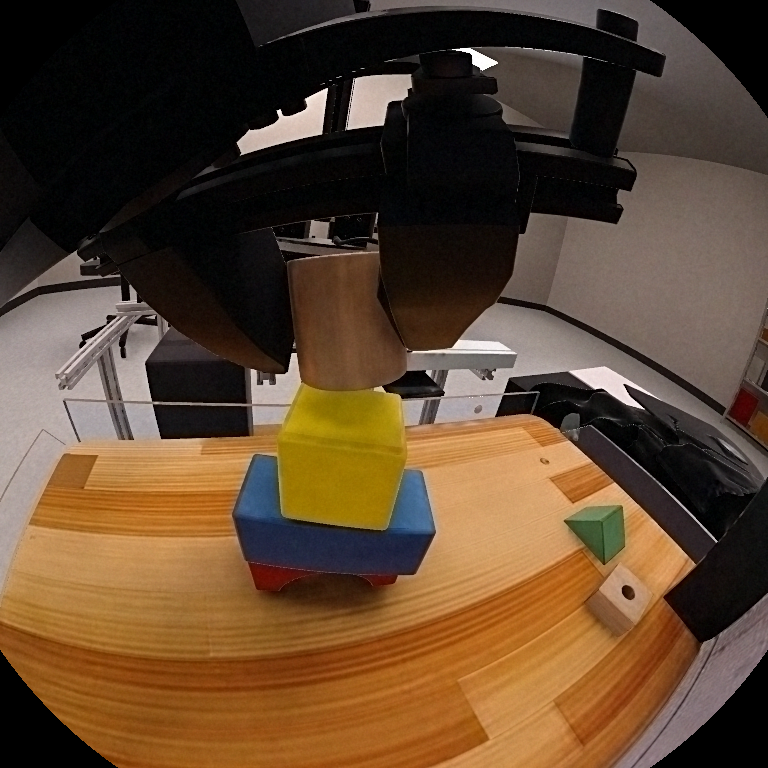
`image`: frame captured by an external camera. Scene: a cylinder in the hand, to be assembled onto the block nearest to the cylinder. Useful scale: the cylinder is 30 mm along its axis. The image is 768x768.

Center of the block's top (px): (347, 411)
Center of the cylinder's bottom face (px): (353, 371)
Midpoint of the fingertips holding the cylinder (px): (349, 323)
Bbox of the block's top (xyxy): [275, 378, 409, 454]
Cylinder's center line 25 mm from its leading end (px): (345, 275)
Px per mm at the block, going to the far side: 2.1
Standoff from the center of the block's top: 8.1 mm
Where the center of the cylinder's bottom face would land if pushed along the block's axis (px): (350, 397)
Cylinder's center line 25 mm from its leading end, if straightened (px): (367, 276)
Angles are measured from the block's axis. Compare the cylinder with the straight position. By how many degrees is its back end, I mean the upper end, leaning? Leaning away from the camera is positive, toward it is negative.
+6°
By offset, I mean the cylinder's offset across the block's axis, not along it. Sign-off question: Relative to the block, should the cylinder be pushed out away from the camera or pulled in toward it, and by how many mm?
In toward the camera, 7.0 mm
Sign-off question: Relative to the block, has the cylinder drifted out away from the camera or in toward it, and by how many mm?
Out away from the camera, 7.0 mm
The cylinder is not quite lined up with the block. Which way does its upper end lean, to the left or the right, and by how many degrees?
To the left, 12°
